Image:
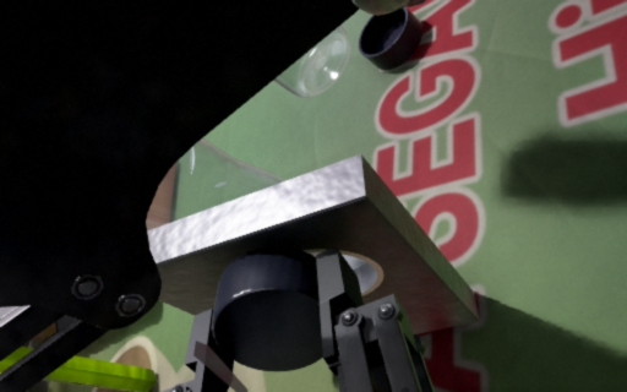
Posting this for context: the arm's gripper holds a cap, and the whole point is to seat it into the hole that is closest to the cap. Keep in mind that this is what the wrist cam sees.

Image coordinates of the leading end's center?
(278, 291)

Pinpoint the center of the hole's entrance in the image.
(314, 280)

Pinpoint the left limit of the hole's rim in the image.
(252, 282)

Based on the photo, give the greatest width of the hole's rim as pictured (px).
125 px

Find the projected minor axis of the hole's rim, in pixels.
51 px

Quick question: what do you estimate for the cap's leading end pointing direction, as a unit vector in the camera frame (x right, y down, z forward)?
[-0.02, -0.57, 0.82]

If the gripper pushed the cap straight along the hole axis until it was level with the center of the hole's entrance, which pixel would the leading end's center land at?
(278, 269)

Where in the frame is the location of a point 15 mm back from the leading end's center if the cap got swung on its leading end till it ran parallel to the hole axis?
(278, 335)

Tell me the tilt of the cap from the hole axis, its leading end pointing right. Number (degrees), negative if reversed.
1

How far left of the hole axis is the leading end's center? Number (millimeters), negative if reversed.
12.9

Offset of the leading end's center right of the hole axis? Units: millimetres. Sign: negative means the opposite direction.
-12.9

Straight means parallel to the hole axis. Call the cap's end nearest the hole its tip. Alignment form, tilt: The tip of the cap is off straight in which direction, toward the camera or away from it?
The tip is off straight by 22° away from the camera.

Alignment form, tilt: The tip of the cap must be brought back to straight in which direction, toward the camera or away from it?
The tip must be brought back 22° toward the camera.

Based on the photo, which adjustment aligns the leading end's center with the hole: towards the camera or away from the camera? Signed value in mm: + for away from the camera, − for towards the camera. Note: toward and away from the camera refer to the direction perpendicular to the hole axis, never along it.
10.5

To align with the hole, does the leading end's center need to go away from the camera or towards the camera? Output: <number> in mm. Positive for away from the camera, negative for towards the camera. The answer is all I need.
10.5
